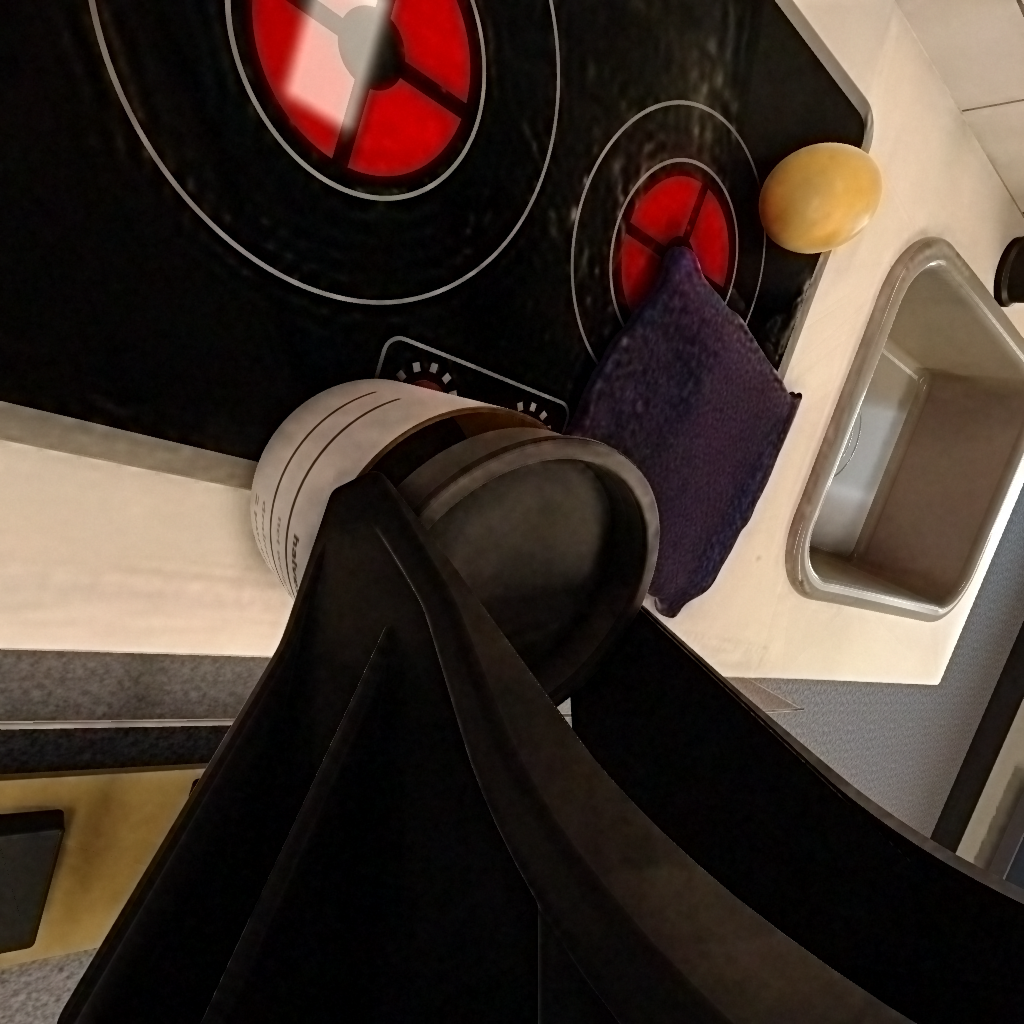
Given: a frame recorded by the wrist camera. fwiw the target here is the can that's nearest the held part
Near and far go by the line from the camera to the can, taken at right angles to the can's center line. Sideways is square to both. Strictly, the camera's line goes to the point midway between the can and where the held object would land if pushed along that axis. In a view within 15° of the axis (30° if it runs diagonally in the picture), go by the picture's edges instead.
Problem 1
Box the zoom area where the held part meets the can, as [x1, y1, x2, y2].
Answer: [250, 380, 760, 890]
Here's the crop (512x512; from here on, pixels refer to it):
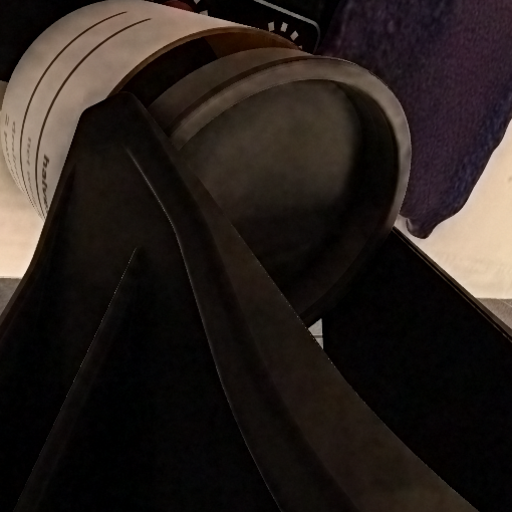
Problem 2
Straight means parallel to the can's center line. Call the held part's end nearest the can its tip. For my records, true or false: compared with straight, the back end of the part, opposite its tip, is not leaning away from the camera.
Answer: False
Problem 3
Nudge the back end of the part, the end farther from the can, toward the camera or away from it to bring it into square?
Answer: Toward the camera
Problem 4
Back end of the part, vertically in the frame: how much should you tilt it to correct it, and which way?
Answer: 9°, up
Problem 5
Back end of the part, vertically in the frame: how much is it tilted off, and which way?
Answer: 9°, down
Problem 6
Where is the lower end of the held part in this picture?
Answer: [241, 193]
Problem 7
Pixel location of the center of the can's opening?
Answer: [222, 184]
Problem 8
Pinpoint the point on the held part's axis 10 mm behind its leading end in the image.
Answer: [269, 220]
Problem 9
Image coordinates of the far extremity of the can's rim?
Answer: [310, 240]
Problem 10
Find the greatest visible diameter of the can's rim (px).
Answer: 309 px
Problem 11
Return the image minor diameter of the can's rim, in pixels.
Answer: 241 px
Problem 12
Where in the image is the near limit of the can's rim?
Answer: [104, 108]
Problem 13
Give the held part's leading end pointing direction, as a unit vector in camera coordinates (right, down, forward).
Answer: [-0.53, -0.44, 0.72]
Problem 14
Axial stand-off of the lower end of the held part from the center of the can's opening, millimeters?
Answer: 6.4 mm
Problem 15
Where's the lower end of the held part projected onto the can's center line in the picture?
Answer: [239, 195]
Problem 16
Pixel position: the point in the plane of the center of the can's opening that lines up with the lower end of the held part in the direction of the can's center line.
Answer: [224, 182]
